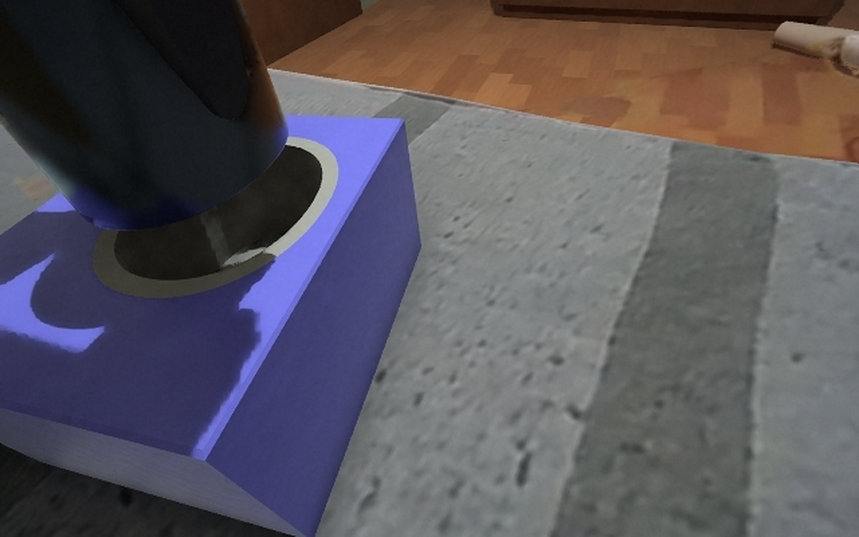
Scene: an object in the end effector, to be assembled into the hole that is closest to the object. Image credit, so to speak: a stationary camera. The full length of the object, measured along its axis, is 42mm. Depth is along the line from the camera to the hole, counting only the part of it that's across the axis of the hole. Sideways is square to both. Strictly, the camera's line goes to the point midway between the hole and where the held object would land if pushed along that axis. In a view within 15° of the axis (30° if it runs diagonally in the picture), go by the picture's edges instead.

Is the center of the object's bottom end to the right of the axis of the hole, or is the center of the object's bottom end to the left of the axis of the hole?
left

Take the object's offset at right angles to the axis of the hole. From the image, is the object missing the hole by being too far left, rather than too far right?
Yes

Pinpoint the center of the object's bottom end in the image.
(193, 159)

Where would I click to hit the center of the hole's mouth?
(225, 199)

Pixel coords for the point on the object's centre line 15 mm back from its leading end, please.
(140, 69)

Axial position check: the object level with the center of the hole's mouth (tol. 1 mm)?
no

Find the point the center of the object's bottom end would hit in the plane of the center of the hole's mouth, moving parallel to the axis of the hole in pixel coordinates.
(216, 201)
